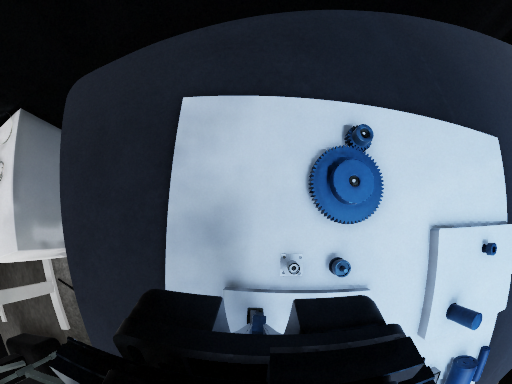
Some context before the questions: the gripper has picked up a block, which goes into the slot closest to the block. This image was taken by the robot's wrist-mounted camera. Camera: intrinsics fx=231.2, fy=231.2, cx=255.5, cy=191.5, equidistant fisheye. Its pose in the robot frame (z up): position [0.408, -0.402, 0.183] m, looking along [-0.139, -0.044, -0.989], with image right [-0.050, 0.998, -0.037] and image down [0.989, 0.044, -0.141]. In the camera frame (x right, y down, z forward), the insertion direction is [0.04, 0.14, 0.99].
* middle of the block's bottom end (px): [257, 322]
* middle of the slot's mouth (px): [254, 321]
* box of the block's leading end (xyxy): [251, 311, 263, 333]
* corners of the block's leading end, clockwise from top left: [255, 311], [263, 312], [260, 333], [251, 331]
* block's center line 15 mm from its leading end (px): [257, 330]
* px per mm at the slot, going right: 1.3
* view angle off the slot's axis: 24 degrees
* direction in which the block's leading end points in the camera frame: [0.02, 0.14, 0.99]
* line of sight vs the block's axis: 25 degrees
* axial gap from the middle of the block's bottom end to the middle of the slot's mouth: 1 mm
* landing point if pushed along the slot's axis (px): [257, 321]
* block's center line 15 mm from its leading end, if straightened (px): [257, 330]
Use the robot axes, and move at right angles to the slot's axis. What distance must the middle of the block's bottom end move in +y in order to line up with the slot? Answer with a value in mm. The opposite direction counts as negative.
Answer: -2
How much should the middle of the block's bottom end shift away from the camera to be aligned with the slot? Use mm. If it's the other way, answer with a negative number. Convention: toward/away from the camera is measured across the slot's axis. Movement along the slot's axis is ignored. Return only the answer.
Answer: 0
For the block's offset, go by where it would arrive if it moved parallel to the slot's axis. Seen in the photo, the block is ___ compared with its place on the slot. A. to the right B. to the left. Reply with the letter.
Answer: A
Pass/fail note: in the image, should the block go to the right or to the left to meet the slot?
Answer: To the left
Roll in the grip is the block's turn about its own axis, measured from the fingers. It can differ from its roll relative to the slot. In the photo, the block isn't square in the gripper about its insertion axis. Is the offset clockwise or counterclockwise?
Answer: Clockwise
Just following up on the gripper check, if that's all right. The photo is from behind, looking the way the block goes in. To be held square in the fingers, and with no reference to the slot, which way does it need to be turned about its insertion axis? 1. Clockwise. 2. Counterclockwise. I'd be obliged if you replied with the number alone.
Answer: 2
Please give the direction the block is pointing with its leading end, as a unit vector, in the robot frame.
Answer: [-0.01, -0.02, -1.00]
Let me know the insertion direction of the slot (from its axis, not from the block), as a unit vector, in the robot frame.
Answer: [0.00, 0.00, -1.00]
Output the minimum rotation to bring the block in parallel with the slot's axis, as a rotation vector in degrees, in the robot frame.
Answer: [1, 0, 0]
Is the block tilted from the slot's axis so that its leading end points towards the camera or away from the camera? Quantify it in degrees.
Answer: 0 degrees
